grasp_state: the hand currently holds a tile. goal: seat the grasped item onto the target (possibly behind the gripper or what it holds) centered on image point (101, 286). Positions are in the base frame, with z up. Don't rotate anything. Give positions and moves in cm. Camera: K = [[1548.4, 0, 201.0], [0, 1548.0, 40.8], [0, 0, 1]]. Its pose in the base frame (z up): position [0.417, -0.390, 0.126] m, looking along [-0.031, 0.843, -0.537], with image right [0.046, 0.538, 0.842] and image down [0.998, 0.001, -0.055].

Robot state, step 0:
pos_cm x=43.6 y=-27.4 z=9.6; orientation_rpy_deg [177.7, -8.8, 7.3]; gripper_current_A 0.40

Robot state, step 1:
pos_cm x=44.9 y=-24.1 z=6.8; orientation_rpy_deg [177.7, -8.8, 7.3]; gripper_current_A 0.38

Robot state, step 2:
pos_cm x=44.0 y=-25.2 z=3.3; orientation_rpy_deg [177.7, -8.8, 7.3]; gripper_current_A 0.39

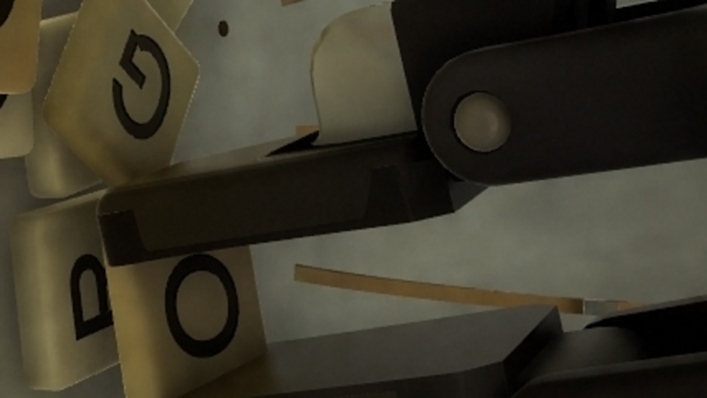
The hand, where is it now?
x=44.0 y=-25.2 z=3.3
